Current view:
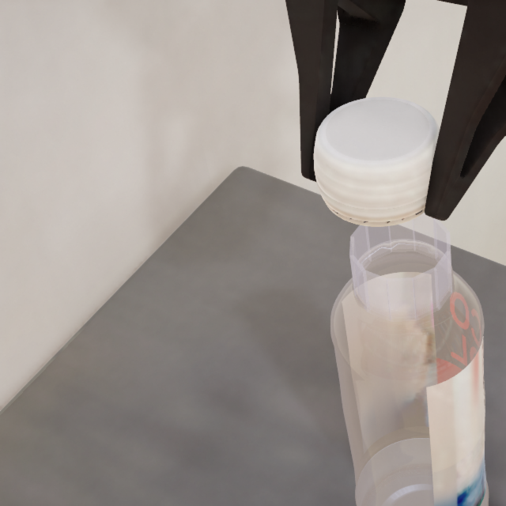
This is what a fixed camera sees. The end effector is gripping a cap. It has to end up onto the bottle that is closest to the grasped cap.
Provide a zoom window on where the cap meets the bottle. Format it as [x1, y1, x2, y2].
[246, 110, 506, 370]
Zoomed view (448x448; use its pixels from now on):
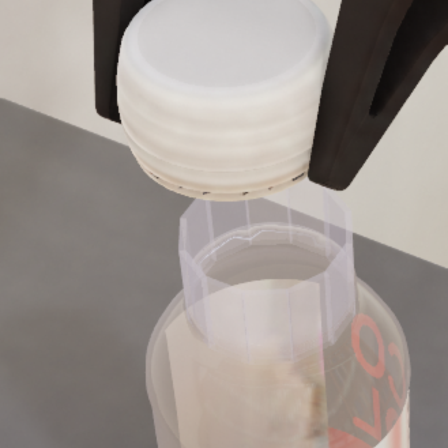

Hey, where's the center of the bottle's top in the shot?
[265, 230]

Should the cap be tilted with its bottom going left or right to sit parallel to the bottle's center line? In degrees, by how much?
right, 2°

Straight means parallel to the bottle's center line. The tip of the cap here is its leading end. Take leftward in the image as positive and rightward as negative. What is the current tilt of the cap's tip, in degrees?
2°

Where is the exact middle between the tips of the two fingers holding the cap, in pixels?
[218, 152]

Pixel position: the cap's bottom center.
[231, 137]

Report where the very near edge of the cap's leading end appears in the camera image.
[237, 202]

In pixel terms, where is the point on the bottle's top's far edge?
[259, 169]

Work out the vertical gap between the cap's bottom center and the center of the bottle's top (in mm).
31.1 mm

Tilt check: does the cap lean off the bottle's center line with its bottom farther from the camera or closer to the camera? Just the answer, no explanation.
closer

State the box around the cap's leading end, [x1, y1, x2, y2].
[132, 76, 332, 202]

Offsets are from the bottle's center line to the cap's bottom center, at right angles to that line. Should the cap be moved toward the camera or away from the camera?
away from the camera

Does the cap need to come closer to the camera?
No.

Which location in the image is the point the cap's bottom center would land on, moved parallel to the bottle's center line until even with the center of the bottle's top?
[242, 248]

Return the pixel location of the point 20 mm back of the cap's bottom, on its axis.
[227, 53]

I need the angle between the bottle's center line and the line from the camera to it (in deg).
44°
